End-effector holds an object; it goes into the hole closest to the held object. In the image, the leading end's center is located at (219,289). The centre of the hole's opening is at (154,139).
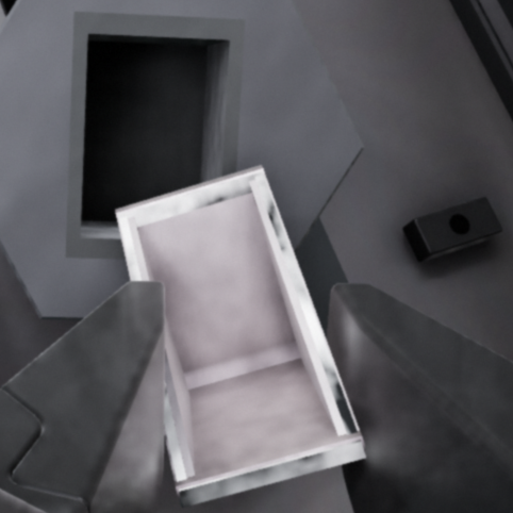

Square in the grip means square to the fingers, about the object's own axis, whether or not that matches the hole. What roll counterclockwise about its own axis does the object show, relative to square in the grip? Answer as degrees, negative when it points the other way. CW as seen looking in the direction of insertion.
17
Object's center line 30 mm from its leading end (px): (235,355)
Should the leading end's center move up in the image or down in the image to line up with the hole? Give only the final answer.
Up
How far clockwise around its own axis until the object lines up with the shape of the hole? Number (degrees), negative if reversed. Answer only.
20
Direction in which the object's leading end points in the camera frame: [0.06, -0.14, 0.99]
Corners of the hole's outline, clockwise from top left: (88,33), (229,40), (218,241), (80,237)
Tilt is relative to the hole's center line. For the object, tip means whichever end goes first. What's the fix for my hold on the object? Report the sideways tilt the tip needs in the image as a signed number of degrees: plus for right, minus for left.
-7°
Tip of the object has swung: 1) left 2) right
2
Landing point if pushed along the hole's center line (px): (199,266)
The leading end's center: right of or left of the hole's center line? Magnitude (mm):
Right, 6 mm
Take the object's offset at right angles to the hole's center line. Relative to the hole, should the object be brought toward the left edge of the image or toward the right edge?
It should be brought toward the left edge.
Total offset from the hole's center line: 19 mm
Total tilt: 7°
